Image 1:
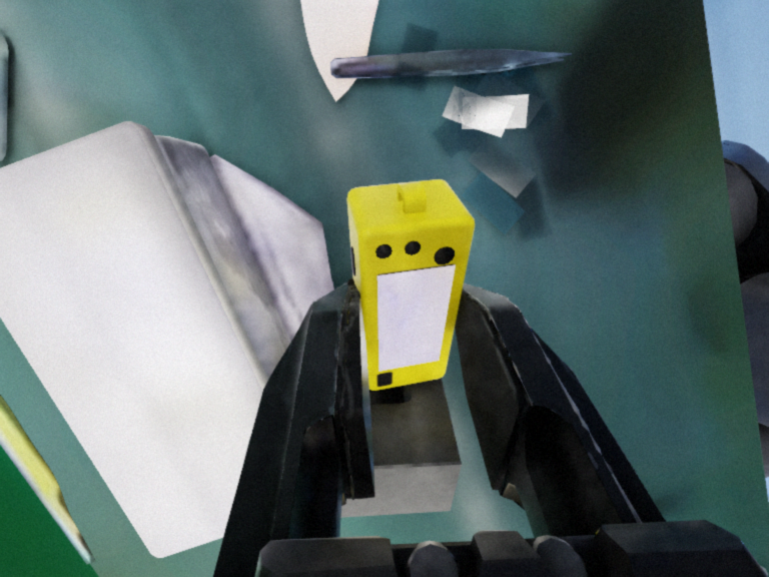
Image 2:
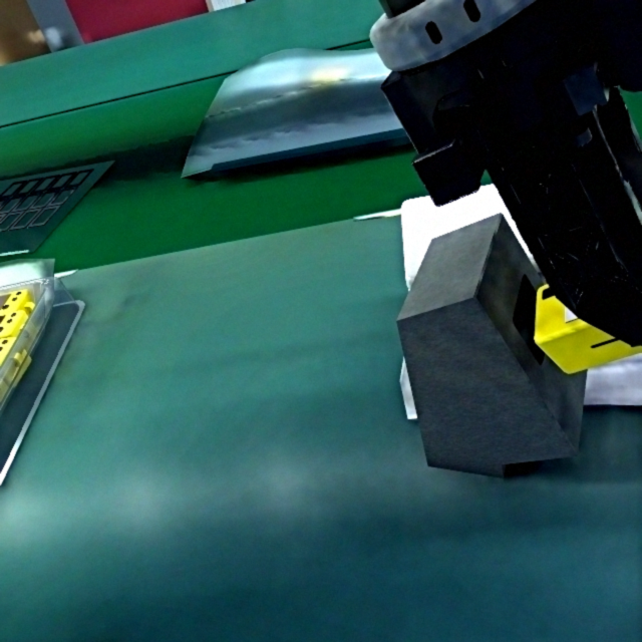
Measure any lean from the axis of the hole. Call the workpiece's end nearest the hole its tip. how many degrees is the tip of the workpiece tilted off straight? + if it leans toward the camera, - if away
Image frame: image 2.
-4°

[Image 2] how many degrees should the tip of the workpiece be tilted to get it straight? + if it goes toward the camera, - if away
+4°

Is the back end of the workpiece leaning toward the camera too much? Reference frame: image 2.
Yes

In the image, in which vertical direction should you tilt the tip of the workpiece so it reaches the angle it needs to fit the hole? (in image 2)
Up

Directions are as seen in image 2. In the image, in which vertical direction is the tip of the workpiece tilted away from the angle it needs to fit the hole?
Down

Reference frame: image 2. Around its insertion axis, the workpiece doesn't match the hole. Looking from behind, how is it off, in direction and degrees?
Counter-clockwise by 9°

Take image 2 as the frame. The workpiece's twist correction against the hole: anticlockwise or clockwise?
The twist correction is clockwise.

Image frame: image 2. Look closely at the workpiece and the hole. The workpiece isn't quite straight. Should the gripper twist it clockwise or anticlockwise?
clockwise

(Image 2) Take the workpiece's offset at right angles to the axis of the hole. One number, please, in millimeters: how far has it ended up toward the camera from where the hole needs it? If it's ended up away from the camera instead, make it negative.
+9.4 mm

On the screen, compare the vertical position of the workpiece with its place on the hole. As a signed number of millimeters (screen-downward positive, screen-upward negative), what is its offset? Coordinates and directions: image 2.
+5.7 mm

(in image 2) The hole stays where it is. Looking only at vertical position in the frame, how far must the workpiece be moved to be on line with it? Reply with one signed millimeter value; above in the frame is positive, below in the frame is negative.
+5.7 mm

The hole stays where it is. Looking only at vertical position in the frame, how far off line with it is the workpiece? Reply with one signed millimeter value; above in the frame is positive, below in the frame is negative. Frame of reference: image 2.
-5.7 mm
